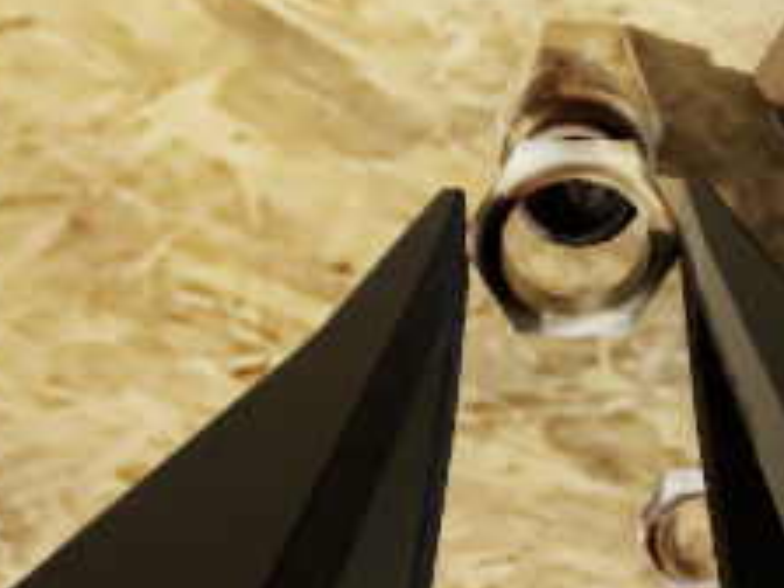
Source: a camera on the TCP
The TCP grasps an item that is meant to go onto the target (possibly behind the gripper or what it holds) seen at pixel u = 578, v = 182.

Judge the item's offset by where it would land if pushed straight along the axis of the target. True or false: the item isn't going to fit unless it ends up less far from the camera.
False
